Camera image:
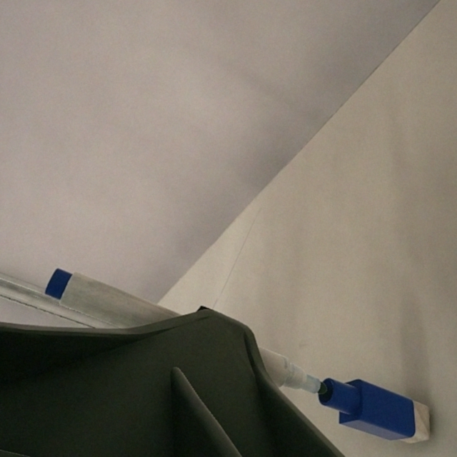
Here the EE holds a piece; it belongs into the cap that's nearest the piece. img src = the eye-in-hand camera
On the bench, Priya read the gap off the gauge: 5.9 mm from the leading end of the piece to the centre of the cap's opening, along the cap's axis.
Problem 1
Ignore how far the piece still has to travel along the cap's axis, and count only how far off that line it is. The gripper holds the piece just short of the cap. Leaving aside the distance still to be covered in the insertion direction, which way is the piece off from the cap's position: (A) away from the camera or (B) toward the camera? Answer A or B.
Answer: B
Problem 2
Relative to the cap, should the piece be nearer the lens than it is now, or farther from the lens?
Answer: Farther
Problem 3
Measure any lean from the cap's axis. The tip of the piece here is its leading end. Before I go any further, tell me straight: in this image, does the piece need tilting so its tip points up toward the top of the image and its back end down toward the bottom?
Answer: Yes
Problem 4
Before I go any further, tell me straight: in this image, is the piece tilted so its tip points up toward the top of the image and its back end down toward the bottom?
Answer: No
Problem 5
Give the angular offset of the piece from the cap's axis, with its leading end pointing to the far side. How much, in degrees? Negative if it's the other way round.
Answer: -4
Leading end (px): (325, 389)
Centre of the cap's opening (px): (325, 391)
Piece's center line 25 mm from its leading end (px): (254, 361)
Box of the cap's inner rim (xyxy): [319, 380, 333, 402]
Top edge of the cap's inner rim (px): (329, 380)
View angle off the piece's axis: 59°
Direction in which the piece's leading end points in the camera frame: [0.88, 0.41, 0.22]
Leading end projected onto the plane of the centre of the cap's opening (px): (341, 395)
